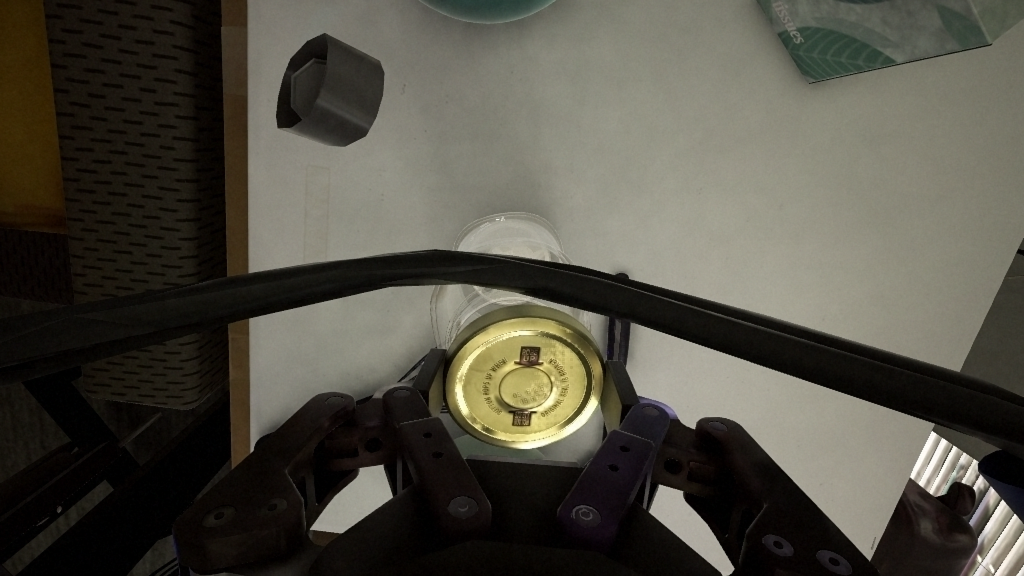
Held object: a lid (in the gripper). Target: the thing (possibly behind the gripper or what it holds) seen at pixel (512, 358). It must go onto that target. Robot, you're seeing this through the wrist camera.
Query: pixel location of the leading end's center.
(522, 374)
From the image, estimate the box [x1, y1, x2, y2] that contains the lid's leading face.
[442, 304, 601, 434]
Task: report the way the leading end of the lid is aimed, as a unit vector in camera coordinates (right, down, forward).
[-0.07, -0.44, 0.90]
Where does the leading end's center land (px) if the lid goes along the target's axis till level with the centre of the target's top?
(522, 363)
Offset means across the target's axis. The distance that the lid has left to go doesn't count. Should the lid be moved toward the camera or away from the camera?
toward the camera
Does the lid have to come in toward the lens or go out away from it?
in
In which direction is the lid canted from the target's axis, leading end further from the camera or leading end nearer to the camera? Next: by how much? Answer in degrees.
Nearer, 9 deg
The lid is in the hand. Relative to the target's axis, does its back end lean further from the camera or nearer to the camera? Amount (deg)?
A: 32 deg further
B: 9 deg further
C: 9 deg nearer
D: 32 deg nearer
B
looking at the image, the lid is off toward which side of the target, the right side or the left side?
the right side
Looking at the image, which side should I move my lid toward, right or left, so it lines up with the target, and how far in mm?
Left, 4 mm
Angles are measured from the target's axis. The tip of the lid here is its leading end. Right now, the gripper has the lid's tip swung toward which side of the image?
Left
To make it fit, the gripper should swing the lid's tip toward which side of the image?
Right
